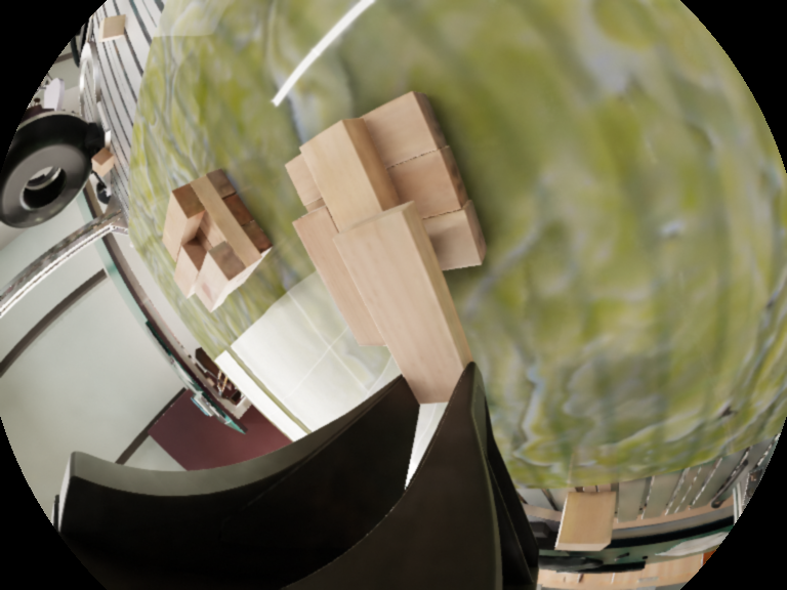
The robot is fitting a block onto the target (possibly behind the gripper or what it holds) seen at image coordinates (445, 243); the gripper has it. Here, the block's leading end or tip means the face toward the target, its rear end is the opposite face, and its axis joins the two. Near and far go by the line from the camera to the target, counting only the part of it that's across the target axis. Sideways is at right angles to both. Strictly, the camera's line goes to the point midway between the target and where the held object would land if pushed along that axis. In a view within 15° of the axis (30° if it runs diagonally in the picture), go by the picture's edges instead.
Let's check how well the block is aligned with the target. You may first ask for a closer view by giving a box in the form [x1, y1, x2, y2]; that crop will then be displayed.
[250, 140, 520, 410]
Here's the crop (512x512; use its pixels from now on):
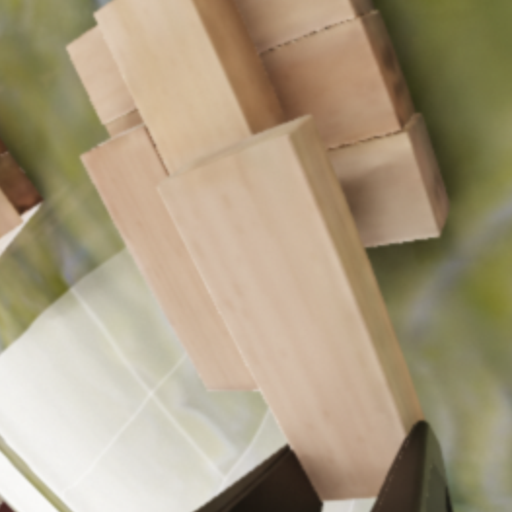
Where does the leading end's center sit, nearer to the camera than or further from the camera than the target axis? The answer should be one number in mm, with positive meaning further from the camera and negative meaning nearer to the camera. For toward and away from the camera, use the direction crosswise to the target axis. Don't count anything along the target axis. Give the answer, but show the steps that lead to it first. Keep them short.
Leading end at (326,315), target at (371,195)
Gap along the axis ≈ 24.7 mm
Pushed straight on, it lands at (364,253)
Its miss has a component of 52.3 px further from the camera
Scale that way ≈ 3.79 px/mm
Offset = 52.3 / 3.79 = 13.8 mm
Final answer: +13.8
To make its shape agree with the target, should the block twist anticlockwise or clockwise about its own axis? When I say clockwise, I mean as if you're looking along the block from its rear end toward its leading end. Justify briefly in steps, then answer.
Across its leading end, its midline runs from (272,327) to (385,302)
Matched to the target, that would run from (271,325) to (386,304)
So it's rolled about 2° anticlockwise
Final answer: clockwise
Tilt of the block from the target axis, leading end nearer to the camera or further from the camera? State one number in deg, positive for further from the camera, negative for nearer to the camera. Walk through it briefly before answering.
If it were straight, the block would be seen about 43° from end-on
It's seen about 35° from end-on
Its rear end leans 43 - 35 = 8° nearer to the camera, so its leading end points further from the camera
Final answer: +8
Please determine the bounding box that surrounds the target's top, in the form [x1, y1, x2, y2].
[301, 129, 442, 253]
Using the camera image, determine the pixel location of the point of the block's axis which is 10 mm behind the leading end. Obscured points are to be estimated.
(315,345)
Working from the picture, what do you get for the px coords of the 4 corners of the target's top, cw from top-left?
(301,156), (409,129), (442,238), (339,253)
